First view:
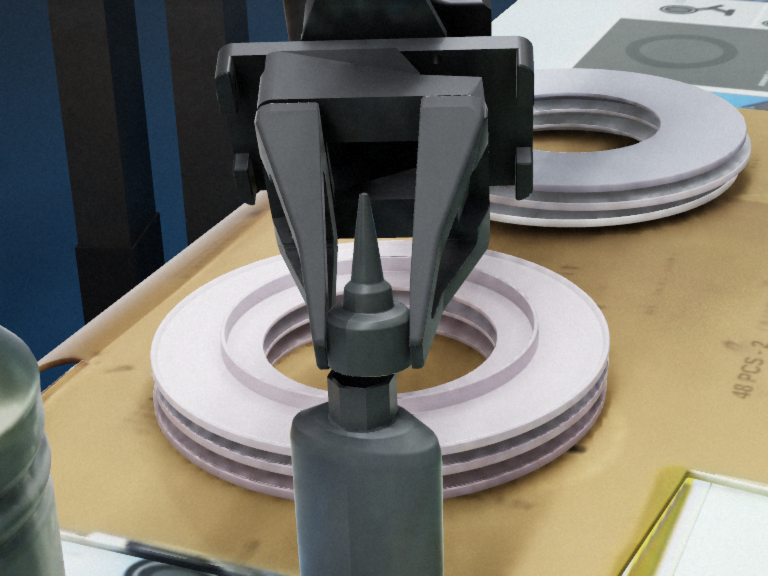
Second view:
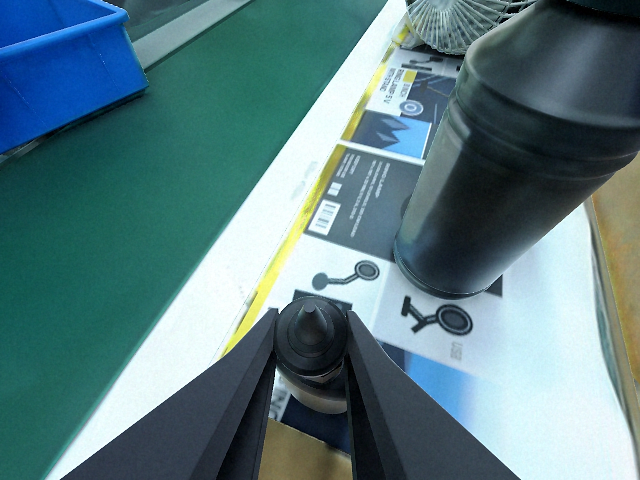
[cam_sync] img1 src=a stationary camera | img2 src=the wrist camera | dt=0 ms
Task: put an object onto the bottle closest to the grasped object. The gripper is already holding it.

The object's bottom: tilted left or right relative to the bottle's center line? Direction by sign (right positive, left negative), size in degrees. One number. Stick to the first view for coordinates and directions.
0

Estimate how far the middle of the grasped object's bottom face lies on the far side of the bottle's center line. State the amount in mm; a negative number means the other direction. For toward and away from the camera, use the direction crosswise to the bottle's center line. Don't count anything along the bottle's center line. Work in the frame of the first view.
-2.1

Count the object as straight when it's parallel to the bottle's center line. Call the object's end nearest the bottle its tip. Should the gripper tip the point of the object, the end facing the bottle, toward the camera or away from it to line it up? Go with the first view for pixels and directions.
Away from it

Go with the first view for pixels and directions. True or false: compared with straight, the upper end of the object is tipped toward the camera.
False
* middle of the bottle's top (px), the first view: x=361, y=373
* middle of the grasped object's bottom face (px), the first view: x=370, y=362
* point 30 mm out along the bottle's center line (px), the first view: x=357, y=284
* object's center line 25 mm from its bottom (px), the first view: x=367, y=282
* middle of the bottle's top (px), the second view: x=319, y=348
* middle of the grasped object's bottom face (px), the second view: x=311, y=339
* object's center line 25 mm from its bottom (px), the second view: x=310, y=328
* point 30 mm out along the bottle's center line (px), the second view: x=320, y=322
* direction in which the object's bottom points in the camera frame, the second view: [-0.02, 0.45, 0.89]
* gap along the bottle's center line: 5.0 mm
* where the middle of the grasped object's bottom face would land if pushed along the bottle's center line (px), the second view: x=311, y=343
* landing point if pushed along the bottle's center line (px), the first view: x=371, y=376
